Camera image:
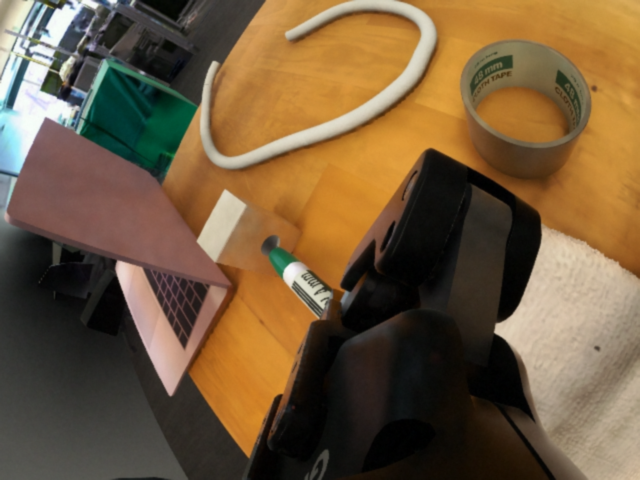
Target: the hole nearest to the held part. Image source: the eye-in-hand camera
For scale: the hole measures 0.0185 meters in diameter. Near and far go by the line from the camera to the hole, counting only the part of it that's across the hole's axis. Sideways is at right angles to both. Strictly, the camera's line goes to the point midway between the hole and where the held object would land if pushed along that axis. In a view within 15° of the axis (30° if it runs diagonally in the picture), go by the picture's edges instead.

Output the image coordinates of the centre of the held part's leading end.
x=276, y=255

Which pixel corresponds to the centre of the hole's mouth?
x=270, y=245

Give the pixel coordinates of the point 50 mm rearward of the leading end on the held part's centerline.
x=305, y=285

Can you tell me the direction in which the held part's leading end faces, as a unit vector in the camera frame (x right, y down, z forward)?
[-0.47, -0.33, 0.82]

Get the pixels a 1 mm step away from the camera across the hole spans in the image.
0.8

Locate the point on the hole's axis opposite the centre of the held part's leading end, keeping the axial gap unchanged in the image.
x=280, y=253

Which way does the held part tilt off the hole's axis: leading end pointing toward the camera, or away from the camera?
away

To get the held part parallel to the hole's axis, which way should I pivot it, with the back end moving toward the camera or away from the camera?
away
